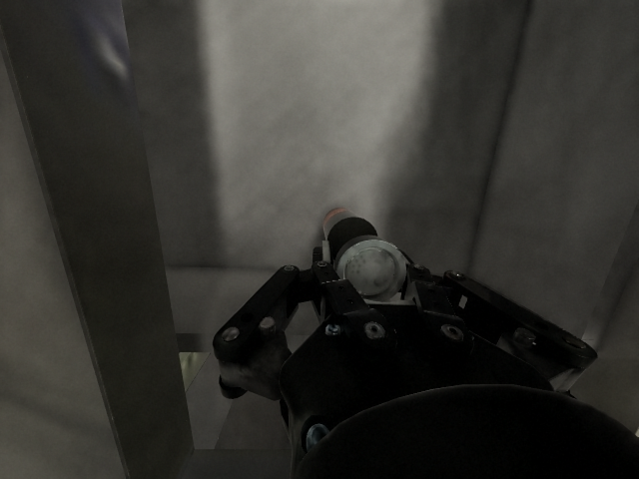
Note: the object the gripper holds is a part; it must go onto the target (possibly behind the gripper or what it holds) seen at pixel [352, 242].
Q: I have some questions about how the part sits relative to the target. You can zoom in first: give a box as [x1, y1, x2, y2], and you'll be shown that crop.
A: [290, 220, 420, 350]
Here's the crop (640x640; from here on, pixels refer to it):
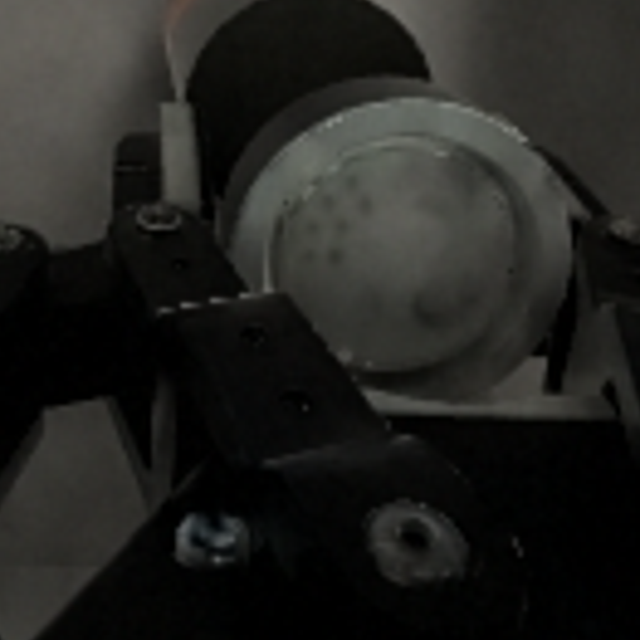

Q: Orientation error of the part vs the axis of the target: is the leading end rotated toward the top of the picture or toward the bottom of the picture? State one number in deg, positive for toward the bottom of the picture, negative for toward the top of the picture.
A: 0

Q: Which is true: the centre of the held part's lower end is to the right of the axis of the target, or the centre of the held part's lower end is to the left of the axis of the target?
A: Right

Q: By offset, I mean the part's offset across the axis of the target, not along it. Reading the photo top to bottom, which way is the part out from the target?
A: Toward the bottom

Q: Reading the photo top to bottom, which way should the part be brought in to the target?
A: Toward the top
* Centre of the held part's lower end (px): [375, 227]
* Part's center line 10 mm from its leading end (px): [394, 258]
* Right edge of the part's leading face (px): [530, 226]
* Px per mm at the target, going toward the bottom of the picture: 6.0
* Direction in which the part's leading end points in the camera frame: [-0.02, -0.25, 0.97]
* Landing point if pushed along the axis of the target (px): [326, 149]
